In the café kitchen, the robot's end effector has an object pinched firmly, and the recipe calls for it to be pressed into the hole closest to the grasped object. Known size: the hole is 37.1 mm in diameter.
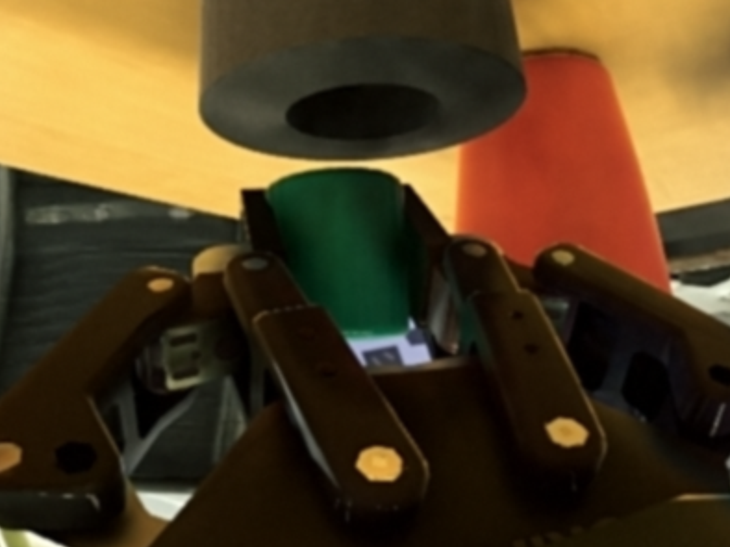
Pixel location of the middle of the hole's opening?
(363, 115)
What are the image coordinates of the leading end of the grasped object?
(333, 185)
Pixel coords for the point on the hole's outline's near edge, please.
(364, 83)
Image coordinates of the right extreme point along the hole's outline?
(442, 110)
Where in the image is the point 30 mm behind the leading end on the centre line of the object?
(339, 305)
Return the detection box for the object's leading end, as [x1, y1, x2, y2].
[264, 164, 401, 202]
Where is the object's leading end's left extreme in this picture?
(264, 190)
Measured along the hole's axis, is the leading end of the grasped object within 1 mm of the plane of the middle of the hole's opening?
no
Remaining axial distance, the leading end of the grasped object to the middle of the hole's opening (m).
0.013 m
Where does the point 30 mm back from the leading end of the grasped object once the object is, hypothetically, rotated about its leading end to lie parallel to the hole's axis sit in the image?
(336, 306)
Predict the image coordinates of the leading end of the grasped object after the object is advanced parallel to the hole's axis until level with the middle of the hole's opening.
(331, 135)
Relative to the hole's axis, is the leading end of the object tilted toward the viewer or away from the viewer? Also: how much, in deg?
away, 1 degree
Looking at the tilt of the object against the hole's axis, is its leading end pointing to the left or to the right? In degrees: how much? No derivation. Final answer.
left, 1 degree
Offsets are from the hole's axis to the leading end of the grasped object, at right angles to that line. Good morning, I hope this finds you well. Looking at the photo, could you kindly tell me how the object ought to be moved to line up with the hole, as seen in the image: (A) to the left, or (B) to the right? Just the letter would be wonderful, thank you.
B
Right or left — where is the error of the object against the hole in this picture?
Left
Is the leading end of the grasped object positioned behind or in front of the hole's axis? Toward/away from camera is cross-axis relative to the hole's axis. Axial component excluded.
behind
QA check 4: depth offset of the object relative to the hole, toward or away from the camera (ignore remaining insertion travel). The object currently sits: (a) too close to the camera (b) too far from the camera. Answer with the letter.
b
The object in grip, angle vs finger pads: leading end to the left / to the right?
right
